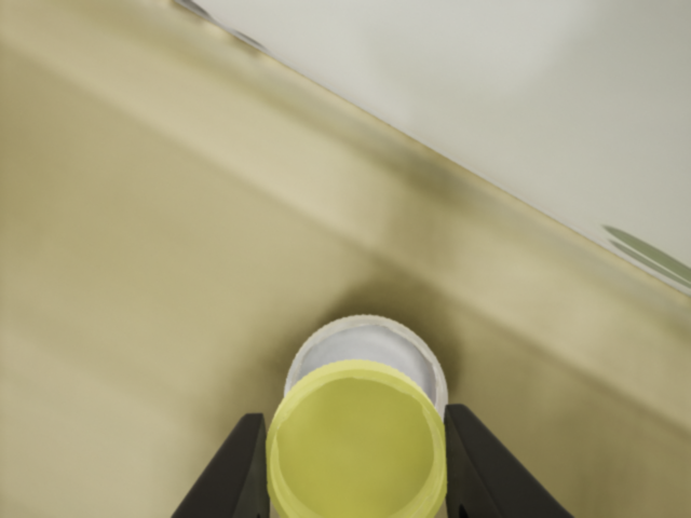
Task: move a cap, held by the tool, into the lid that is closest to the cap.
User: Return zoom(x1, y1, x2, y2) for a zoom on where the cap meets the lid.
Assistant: zoom(110, 88, 540, 518)
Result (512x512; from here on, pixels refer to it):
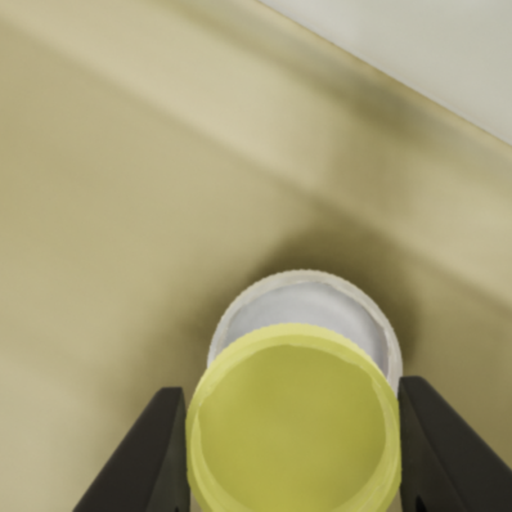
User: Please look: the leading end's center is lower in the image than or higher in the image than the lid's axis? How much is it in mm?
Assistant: Higher, 4 mm
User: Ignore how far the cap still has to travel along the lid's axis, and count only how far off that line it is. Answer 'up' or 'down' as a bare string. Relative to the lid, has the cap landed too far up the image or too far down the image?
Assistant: up
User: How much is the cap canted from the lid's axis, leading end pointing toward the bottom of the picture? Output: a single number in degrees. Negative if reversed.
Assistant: 0
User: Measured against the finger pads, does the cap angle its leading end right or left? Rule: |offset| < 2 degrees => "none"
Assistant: none
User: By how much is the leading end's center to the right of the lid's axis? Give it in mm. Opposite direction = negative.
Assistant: -4
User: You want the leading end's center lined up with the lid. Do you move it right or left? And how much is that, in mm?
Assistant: Right, 4 mm
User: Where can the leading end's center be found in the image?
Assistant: [292, 422]
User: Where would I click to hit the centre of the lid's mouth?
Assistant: [305, 372]
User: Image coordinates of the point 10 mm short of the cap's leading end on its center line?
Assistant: [294, 444]
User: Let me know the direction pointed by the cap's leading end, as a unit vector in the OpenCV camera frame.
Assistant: [-0.01, -0.03, 1.00]
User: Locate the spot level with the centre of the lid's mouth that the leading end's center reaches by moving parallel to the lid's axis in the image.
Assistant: [284, 351]
